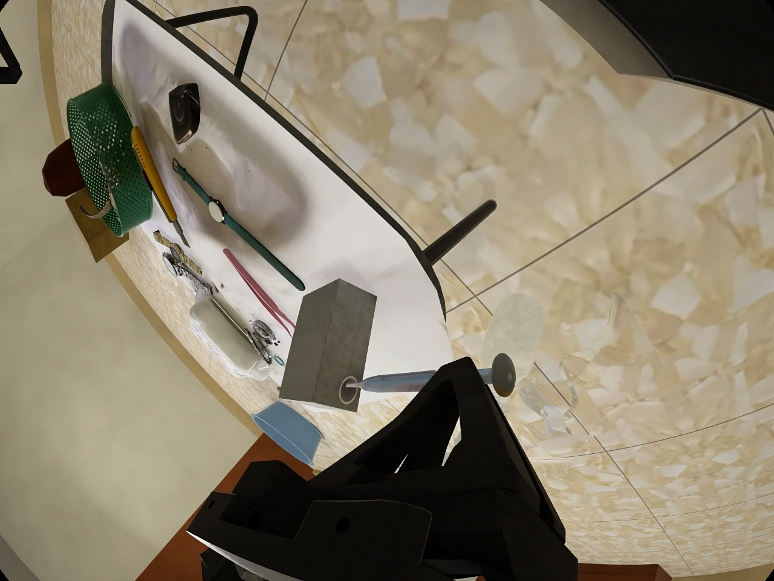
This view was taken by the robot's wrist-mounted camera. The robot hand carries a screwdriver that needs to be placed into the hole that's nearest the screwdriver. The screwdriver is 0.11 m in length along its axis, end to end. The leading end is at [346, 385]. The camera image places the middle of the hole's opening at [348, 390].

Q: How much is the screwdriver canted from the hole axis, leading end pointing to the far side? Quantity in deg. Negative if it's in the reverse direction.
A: 1.2
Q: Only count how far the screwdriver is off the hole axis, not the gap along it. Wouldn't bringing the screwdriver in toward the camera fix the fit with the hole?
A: No
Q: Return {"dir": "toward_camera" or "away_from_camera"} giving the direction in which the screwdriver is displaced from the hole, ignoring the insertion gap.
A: {"dir": "toward_camera"}
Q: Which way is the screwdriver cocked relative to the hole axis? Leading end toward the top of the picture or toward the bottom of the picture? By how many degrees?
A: 0.2 degrees down
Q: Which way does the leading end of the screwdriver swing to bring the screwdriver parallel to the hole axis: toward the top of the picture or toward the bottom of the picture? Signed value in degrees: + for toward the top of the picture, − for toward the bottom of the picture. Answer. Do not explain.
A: 0.2
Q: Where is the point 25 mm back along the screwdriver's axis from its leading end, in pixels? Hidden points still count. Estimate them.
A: [370, 384]
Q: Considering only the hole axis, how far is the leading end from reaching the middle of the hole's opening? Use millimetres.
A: 0.2 mm
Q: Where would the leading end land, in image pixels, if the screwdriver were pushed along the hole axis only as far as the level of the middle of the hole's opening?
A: [346, 385]
